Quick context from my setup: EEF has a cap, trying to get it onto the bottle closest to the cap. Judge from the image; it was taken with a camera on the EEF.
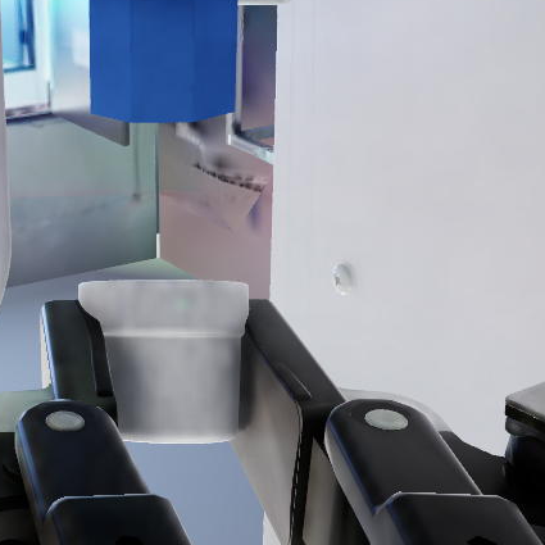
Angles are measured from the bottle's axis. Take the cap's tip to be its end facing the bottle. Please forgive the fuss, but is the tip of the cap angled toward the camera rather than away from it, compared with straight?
No
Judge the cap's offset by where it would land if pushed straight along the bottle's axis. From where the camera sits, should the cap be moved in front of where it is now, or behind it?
in front
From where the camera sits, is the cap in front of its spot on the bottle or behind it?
behind
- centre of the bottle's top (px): (162, 106)
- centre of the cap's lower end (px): (162, 283)
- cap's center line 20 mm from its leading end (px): (163, 416)
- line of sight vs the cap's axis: 87 degrees
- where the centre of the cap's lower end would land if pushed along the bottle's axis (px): (161, 92)
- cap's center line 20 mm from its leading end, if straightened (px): (162, 401)
